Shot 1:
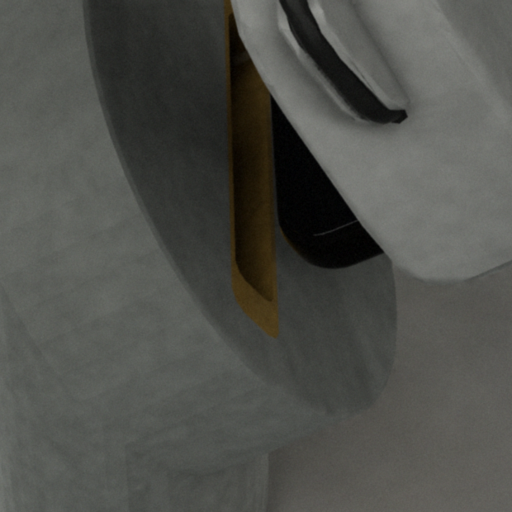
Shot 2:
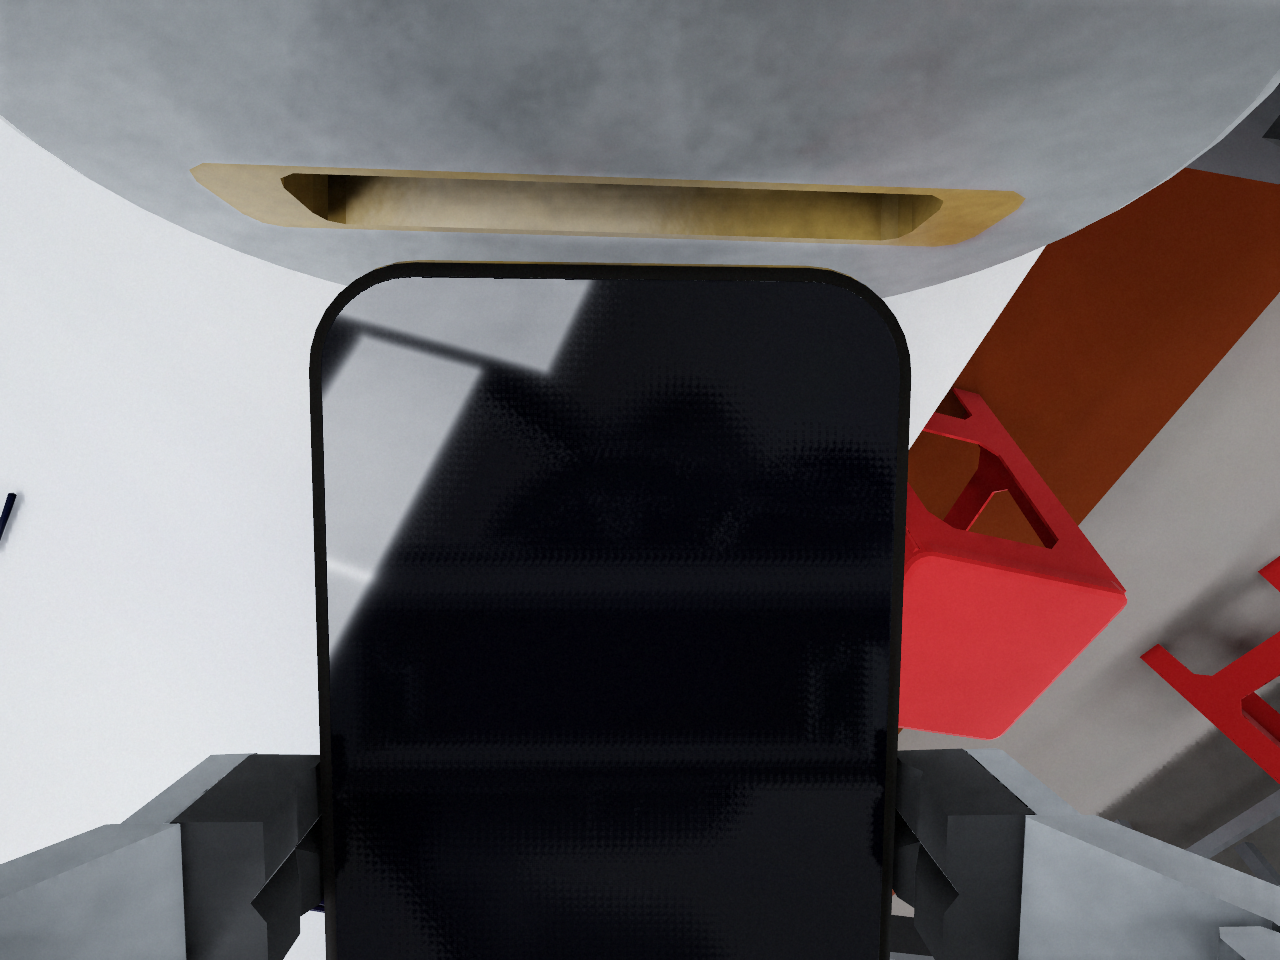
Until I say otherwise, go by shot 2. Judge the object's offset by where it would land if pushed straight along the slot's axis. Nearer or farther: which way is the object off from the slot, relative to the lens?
Farther
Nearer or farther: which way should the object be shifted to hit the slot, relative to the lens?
Nearer
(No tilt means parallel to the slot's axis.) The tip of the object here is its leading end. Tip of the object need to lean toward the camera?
No
